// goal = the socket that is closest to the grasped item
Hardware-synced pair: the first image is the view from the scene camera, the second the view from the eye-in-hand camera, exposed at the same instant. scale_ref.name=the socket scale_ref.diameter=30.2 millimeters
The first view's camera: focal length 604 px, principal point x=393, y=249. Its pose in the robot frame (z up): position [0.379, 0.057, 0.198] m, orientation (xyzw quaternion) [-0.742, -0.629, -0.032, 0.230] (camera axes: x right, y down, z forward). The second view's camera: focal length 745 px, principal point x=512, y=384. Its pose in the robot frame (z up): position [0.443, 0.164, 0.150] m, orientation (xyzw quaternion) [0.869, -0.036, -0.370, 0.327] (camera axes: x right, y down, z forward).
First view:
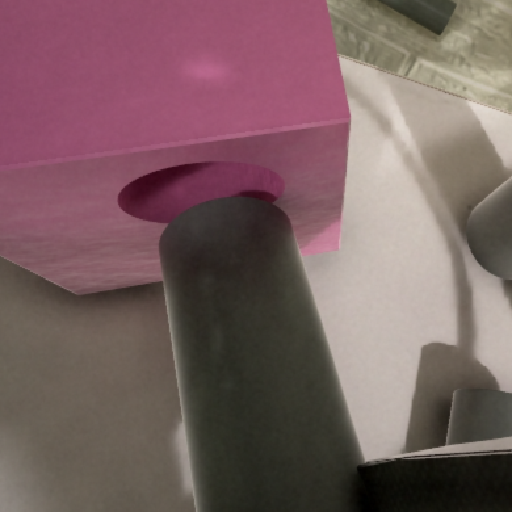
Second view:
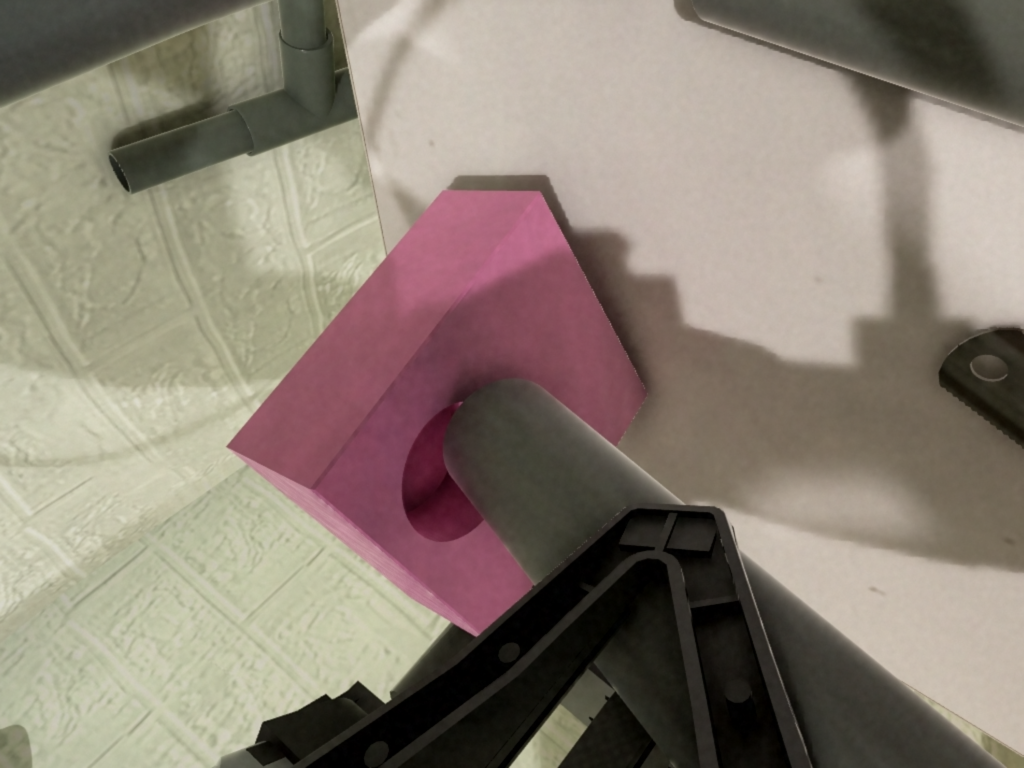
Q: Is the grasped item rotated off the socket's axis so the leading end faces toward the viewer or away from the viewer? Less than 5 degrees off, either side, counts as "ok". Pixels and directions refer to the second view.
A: Away
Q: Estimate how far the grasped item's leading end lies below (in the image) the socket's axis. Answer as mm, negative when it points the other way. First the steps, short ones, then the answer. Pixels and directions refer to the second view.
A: Leading end at x=501, y=436, socket at x=459, y=471
Gap along the axis ≈ 6.4 mm
Pushed straight in, it lands at x=480, y=429
Its miss has a component of 46.7 px toward the top of the picture
Scale that way ≈ 4.77 px/mm
Offset = 46.7 / 4.77 = 9.8 mm
So: -9.8
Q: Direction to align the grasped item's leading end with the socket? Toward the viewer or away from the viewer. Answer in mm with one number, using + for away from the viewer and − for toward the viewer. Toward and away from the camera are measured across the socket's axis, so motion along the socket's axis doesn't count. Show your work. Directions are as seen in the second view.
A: The second view: leading end at x=501, y=436, socket at x=459, y=471
The first view: leading end at x=227, y=241, socket at x=204, y=196
Let g be the gap along the axis, d the offset away from the second view's camera, and s the offset downward in the second view
s ≈ -9.8 mm
In the second view it looks 5.6 mm out along the axis: 0.72 g + 0.69 d + 0.03 s = 5.6
In the first view it looks 3.2 mm across the axis (right is positive): -0.87 d - 0.49 s = 3.2
Solving: g = 6.4 mm, d = 1.8 mm
So: -1.8
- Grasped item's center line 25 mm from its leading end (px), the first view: x=251, y=346
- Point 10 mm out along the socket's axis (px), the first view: x=212, y=246
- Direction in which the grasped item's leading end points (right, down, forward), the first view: [-0.33, -0.77, 0.55]
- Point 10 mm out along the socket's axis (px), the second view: x=492, y=484
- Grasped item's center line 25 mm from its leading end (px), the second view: x=561, y=498
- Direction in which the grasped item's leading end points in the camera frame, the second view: [-0.44, -0.38, 0.81]
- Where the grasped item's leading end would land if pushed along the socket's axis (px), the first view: x=223, y=211
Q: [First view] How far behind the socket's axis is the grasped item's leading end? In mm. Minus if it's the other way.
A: +9.5
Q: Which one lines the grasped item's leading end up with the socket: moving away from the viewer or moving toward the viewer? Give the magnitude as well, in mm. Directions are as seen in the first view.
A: Toward, 9.5 mm
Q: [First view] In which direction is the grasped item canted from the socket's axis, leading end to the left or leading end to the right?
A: Left
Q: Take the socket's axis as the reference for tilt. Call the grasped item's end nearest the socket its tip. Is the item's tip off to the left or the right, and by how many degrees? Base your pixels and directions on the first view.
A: The left, 3°
